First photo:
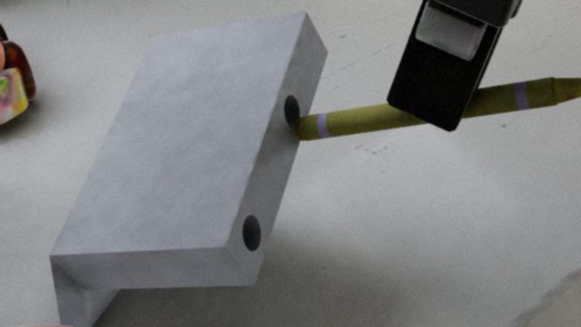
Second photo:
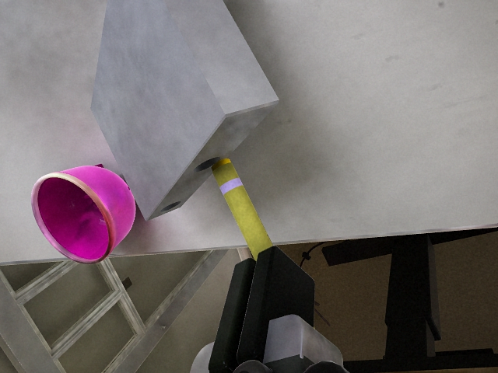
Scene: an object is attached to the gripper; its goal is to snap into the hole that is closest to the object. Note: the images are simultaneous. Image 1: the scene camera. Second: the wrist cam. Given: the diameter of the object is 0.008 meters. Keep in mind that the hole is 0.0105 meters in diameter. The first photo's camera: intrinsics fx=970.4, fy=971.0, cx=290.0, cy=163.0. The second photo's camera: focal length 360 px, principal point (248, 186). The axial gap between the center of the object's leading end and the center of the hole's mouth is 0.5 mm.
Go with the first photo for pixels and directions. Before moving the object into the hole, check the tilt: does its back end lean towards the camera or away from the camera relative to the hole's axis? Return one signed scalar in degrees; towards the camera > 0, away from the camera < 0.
+1.1
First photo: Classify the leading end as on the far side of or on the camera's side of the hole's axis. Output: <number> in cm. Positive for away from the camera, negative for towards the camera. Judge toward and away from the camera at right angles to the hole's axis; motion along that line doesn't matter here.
+0.3
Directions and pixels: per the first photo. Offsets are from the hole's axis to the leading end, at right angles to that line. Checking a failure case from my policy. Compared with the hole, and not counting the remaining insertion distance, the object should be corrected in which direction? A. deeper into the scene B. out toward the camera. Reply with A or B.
B
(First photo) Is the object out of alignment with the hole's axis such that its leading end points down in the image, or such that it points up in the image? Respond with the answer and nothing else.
Down
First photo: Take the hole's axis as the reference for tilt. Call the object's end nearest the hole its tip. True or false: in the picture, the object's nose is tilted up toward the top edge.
False
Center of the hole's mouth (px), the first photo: (292, 111)
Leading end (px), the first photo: (299, 129)
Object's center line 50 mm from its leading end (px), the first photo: (450, 106)
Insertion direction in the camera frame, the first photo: [-0.88, 0.08, 0.47]
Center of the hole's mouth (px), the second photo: (206, 164)
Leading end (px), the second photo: (219, 163)
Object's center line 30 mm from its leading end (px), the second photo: (257, 238)
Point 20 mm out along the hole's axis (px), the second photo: (233, 215)
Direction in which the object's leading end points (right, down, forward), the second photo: [-0.44, -0.88, 0.15]
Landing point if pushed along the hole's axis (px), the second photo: (219, 161)
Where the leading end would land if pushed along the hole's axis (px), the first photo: (298, 129)
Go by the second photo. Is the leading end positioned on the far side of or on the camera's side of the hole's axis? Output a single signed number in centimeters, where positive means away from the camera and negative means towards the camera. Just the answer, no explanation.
+0.5
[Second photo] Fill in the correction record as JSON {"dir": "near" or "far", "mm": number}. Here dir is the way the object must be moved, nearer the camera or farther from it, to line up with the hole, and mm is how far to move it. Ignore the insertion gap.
{"dir": "near", "mm": 5}
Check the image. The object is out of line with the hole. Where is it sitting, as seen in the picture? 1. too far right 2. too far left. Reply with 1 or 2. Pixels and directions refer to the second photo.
1
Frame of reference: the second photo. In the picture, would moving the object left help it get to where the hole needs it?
Yes
